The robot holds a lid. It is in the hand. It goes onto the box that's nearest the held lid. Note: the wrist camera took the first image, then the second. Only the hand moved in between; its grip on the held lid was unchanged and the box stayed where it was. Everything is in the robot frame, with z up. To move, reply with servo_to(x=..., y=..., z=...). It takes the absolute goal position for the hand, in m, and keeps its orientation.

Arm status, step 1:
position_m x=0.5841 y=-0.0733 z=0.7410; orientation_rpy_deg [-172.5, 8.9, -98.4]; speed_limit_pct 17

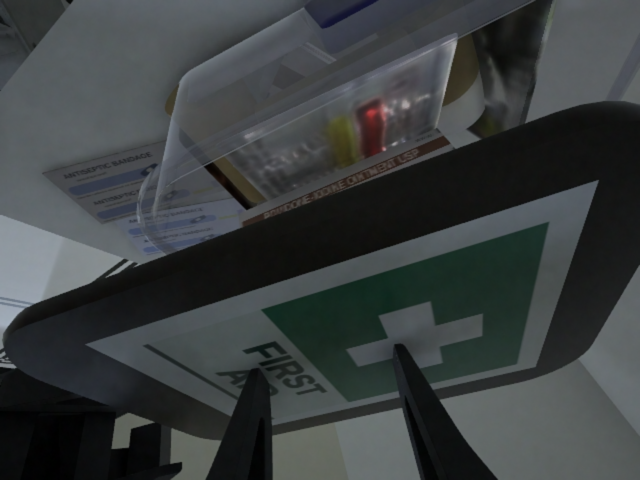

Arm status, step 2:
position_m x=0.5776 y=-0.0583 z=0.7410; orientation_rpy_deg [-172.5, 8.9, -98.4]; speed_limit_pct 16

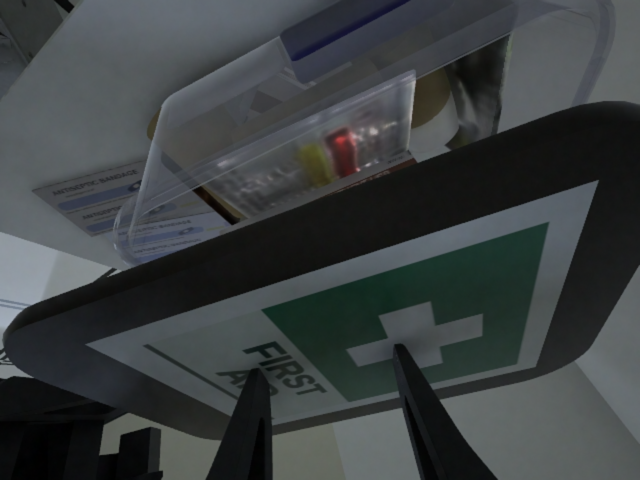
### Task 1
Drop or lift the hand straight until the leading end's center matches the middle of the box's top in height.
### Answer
servo_to(x=0.5776, y=-0.0583, z=0.6968)

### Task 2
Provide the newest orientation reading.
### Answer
[-172.5, 8.9, -98.4]

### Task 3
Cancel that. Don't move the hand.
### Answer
servo_to(x=0.5776, y=-0.0583, z=0.7410)
